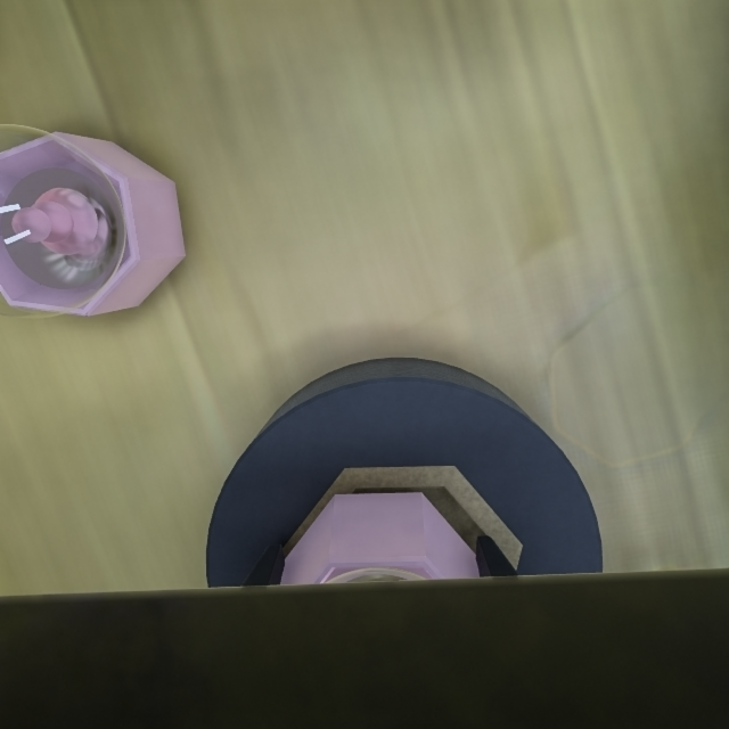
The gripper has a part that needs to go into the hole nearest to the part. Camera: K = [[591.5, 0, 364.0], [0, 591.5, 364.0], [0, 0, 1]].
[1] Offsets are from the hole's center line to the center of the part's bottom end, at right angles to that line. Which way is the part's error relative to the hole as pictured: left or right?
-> Left
